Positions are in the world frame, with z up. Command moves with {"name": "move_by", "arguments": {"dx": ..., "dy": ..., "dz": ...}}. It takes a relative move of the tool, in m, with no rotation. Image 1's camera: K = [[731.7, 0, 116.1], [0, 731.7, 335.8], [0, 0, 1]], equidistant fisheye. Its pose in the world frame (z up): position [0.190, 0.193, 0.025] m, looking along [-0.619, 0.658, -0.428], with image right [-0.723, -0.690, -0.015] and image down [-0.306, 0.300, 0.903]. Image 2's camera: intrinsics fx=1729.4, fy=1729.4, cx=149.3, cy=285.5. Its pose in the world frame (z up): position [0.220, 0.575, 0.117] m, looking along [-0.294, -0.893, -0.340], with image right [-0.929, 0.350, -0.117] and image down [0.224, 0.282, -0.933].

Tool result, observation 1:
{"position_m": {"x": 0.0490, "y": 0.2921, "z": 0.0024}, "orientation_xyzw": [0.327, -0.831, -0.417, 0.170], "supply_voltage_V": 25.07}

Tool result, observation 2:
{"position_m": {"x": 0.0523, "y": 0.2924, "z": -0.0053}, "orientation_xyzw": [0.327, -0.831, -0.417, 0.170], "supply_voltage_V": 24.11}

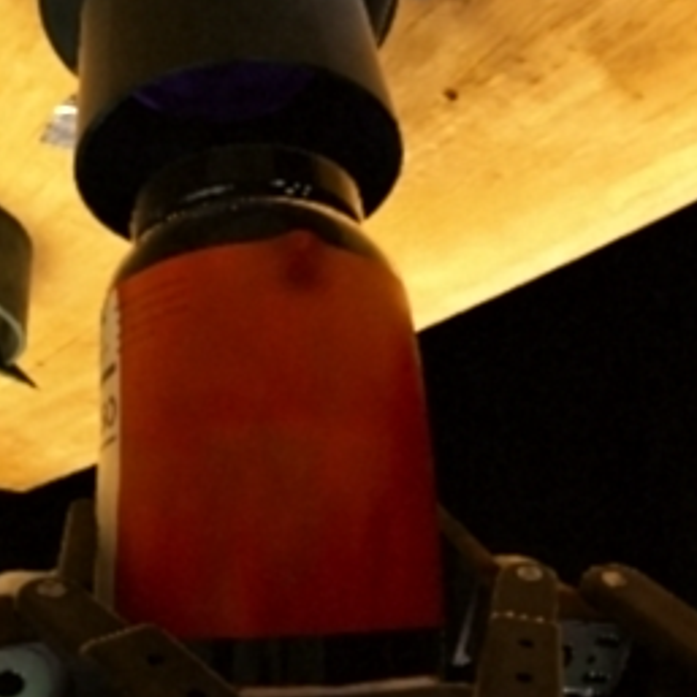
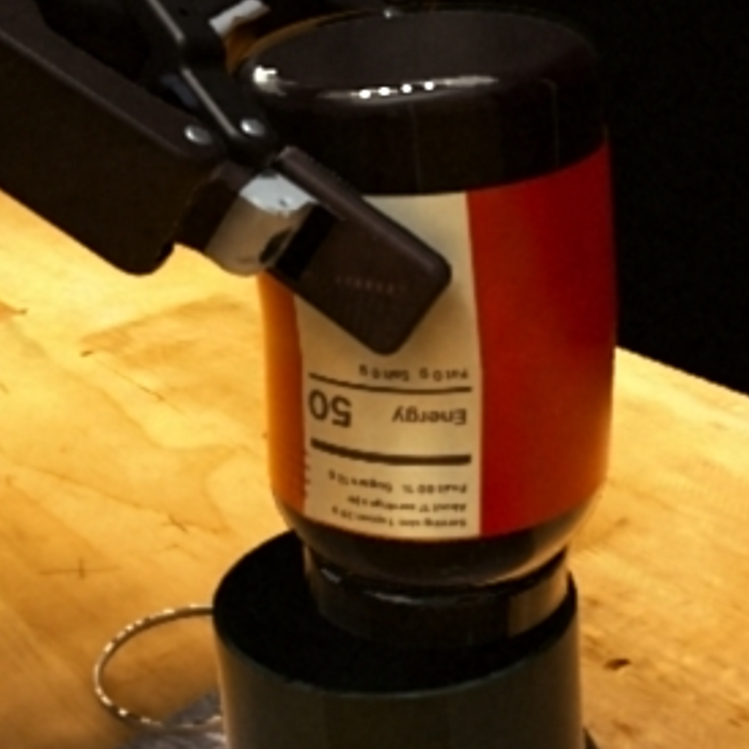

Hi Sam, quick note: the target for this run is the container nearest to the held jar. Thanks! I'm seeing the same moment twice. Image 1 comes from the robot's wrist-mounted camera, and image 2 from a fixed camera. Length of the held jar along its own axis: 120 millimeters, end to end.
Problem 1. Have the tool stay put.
{"name": "move_by", "arguments": {"dx": 0.0000, "dy": 0.0000, "dz": 0.0000}}
